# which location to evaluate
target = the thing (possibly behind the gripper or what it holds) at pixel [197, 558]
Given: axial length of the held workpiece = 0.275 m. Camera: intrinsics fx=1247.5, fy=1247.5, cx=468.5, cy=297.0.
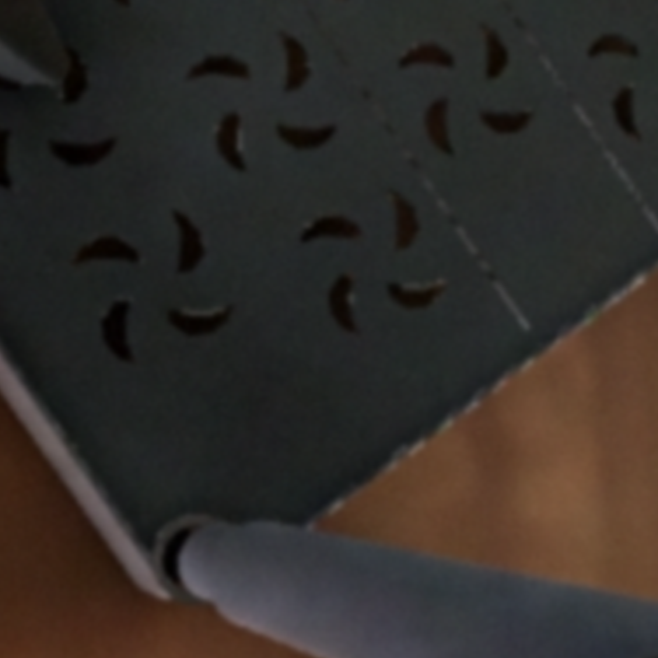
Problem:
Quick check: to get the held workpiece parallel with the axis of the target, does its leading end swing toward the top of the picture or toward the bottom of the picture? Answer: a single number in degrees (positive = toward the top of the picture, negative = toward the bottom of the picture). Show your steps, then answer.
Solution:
Leading end at (216, 560)
50 mm back along its center line: (351, 601)
If it were straight, that would be at (260, 568)
The difference has a component of 35.2 px toward the bottom of the picture
At about 7.96 px/mm, that's 35.2 / 7.96 = 4.4 mm
Its rear end leans asin(4.4 / 50) = 5° that way, so its leading end points toward the top of the picture
Final answer: -5

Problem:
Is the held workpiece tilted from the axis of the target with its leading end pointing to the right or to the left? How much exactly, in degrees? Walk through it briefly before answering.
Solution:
Leading end at (216, 560)
50 mm back along its center line: (351, 601)
If it were straight, that would be at (260, 568)
The difference has a component of 94.7 px to the right
At about 7.7 px/mm, that's 94.7 / 7.7 = 12.3 mm
Its rear end leans asin(12.3 / 50) = 14° that way, so its leading end points to the left
Final answer: Left, 14 degrees

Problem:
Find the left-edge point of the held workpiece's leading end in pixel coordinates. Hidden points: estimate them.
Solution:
(178, 562)

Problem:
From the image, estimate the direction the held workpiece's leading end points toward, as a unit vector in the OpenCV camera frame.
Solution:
[-0.53, 0.07, 0.85]

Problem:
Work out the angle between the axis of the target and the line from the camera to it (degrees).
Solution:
6 degrees

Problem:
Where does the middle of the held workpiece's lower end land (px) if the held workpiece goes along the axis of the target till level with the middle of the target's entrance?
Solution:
(198, 557)

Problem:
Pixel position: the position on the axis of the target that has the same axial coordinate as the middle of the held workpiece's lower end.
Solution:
(215, 562)
